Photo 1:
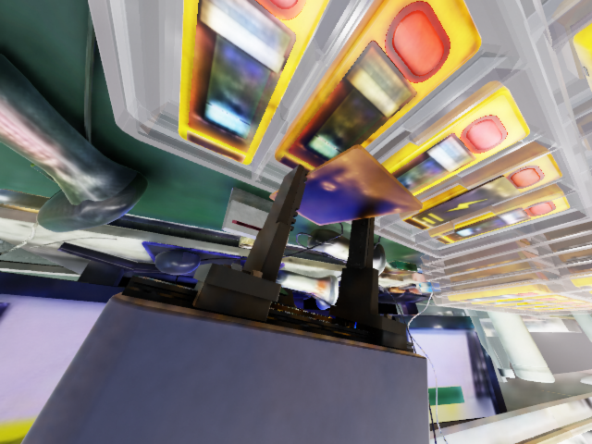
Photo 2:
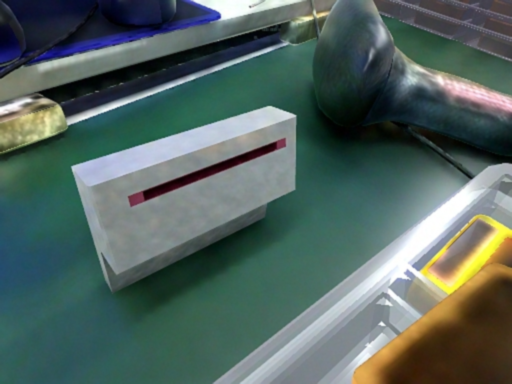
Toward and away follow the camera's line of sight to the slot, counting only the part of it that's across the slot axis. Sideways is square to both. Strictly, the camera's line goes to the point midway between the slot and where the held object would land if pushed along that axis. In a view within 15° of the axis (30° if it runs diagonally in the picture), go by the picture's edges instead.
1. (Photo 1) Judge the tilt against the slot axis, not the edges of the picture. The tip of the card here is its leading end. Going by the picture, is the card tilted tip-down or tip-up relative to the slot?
tip-up
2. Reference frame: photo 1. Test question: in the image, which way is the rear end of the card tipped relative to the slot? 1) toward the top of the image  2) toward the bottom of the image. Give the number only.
2
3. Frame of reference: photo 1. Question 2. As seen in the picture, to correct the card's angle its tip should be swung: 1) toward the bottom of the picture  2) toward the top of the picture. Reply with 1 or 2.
1
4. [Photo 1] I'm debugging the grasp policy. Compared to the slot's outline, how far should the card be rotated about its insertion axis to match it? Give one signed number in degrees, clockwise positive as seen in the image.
-7°
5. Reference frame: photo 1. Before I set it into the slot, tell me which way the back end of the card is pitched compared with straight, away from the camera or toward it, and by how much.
Toward the camera by 4°
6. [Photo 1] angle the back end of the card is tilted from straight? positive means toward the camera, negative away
+4°
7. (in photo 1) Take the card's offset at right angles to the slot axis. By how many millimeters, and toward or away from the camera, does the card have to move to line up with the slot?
0.7 mm toward the camera.
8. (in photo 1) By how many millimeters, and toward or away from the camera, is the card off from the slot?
0.7 mm away from the camera.
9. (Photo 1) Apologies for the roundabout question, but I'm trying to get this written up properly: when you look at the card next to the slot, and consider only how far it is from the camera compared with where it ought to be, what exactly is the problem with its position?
It's too far from the camera
